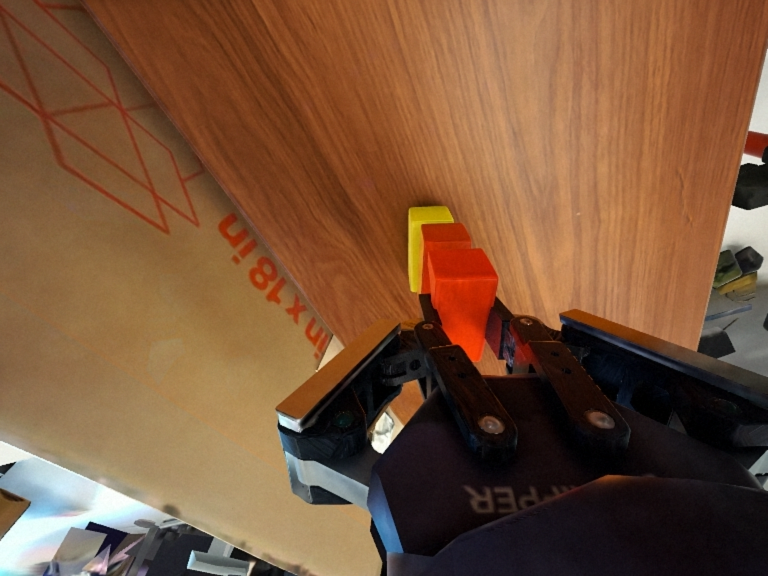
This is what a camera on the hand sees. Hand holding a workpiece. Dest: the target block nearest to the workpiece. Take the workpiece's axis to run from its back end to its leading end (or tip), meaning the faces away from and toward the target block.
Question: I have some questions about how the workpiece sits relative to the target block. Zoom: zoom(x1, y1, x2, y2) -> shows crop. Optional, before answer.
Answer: zoom(380, 170, 540, 330)
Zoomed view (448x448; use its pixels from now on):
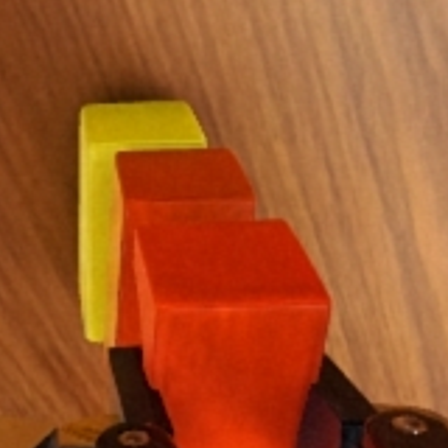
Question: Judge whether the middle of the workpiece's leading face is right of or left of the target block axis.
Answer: right
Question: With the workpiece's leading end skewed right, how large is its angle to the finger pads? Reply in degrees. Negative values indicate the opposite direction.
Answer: 0
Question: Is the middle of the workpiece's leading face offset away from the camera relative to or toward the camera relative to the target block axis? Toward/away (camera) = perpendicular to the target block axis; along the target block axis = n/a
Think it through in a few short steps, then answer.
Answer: Leading end at (197, 341), target block at (178, 315)
Gap along the axis ≈ 15.9 mm
Pushed straight on, it lands at (185, 301)
Its miss has a component of 11.9 px toward the camera
Scale that way ≈ 3.53 px/mm
Offset = 11.9 / 3.53 = 3.4 mm
Answer: toward
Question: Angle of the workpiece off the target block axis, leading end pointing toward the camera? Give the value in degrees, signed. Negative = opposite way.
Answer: 1
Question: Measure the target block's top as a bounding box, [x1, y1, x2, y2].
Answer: [111, 195, 260, 414]
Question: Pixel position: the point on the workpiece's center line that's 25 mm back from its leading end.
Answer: (220, 421)
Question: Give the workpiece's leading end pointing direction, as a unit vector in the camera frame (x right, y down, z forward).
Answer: [0.00, -0.59, 0.81]
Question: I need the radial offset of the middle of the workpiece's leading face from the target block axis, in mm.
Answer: 4.0 mm
